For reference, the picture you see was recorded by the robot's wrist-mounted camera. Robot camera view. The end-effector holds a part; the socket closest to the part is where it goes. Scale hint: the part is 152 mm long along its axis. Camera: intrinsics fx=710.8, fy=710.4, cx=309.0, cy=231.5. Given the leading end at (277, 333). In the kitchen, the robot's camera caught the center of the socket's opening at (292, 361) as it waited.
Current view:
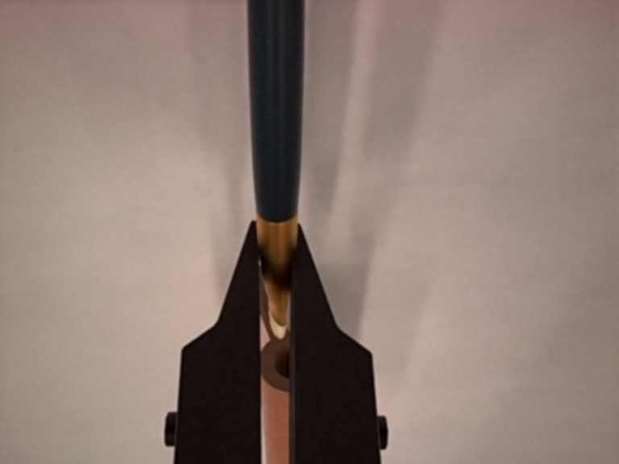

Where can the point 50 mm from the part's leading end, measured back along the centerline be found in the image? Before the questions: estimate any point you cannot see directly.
(276, 184)

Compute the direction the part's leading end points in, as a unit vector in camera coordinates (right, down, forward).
[-0.03, 0.61, 0.79]

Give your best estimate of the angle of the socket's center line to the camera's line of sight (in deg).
28.7 degrees

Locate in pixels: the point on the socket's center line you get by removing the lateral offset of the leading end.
(292, 349)

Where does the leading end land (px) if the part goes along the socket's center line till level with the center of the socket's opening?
(277, 345)

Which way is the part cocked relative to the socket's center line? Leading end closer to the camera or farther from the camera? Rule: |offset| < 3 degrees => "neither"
neither

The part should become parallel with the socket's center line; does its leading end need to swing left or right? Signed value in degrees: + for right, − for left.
1.0

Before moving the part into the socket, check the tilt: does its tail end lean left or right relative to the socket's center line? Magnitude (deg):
Right, 1.0 degrees

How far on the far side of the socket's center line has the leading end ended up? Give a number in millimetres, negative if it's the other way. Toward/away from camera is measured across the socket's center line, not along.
4.2

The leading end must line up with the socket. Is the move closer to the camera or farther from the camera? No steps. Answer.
Closer

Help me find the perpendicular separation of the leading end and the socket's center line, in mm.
5.2 mm
